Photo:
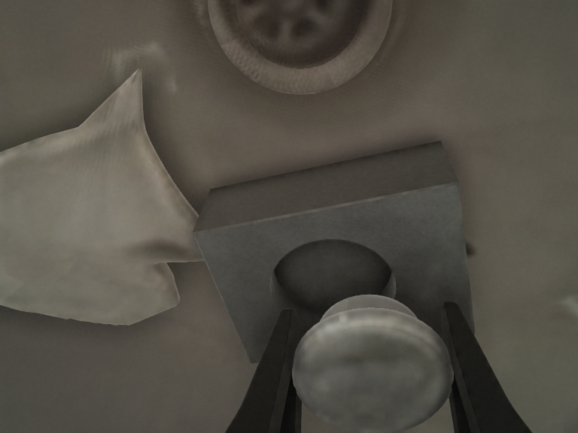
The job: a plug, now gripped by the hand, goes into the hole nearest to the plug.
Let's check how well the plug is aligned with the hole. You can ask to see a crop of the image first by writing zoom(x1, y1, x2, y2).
zoom(190, 73, 550, 433)
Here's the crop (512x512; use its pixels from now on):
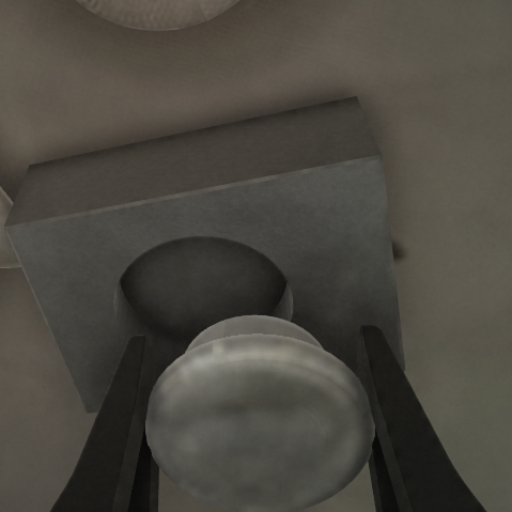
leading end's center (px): (254, 374)
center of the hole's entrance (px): (202, 309)
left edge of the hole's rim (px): (114, 311)
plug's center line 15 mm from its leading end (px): (257, 429)
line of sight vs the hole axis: 40.7°
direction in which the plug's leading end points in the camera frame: [0.10, -0.48, 0.87]
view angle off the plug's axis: 41.7°
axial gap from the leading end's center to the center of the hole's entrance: 9.7 mm
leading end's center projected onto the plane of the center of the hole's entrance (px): (252, 341)
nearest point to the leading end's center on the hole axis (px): (202, 341)
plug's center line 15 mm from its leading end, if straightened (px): (259, 433)
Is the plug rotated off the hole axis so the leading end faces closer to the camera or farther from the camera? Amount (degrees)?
farther, 4.0°
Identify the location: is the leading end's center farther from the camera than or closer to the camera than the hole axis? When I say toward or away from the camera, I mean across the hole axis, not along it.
farther
